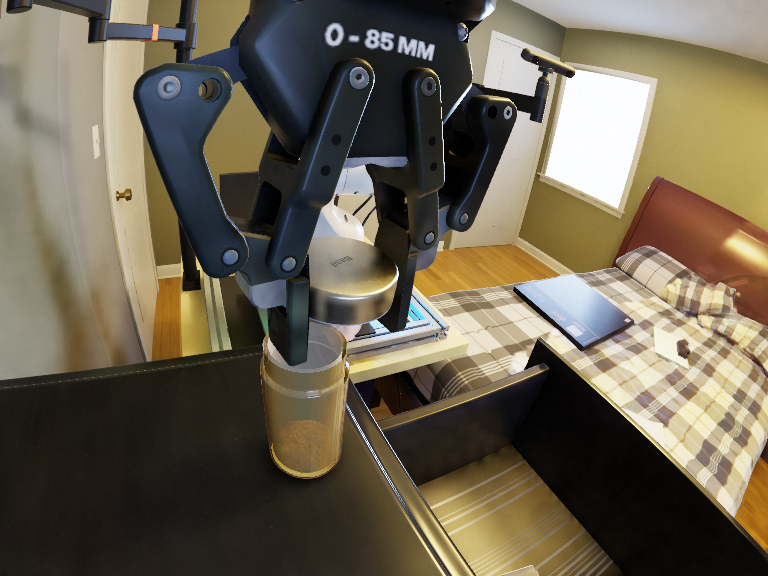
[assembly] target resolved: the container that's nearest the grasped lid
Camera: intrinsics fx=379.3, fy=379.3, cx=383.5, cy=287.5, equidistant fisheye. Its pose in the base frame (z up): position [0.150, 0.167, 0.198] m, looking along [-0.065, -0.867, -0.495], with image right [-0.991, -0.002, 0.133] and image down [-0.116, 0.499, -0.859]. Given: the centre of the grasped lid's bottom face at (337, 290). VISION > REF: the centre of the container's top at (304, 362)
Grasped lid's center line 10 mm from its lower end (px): (340, 268)
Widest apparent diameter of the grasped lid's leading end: 111 px
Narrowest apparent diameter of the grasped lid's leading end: 64 px
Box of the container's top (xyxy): [261, 335, 348, 393]
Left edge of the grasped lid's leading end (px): (282, 285)
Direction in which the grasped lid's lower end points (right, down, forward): [-0.18, 0.82, 0.54]
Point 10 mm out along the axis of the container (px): (305, 345)
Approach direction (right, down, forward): [-0.13, 0.86, 0.49]

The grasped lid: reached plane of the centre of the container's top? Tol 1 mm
No
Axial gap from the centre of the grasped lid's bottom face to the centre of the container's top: 45 mm
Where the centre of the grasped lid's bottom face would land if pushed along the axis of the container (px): (331, 373)
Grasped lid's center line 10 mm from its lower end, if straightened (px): (339, 267)

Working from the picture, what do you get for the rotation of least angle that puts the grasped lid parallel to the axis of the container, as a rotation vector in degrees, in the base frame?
[4, 3, 0]

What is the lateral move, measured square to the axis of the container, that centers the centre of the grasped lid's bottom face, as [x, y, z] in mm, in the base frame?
[13.5, -5.2, 0.0]

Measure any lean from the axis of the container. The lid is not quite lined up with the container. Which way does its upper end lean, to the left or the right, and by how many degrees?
To the right, 2°

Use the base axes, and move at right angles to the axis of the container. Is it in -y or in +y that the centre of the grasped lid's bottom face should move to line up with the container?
-y

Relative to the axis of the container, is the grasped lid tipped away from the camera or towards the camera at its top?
Towards

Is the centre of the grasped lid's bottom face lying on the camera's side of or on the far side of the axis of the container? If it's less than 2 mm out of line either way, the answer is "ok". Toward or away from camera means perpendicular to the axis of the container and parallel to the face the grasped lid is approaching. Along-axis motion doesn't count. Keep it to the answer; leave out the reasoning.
Camera's side

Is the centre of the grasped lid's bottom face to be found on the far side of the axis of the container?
No
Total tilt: 5 deg
